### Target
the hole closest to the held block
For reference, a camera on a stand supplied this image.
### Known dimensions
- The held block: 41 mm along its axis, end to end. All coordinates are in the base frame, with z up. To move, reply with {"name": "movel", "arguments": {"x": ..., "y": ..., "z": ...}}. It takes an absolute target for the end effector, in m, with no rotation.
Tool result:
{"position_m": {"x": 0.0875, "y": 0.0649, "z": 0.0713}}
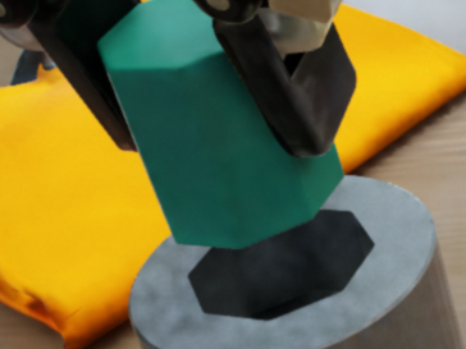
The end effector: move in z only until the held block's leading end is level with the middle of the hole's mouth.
{"name": "movel", "arguments": {"x": 0.0875, "y": 0.0649, "z": 0.0576}}
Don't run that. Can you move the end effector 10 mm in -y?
{"name": "movel", "arguments": {"x": 0.0875, "y": 0.0549, "z": 0.0713}}
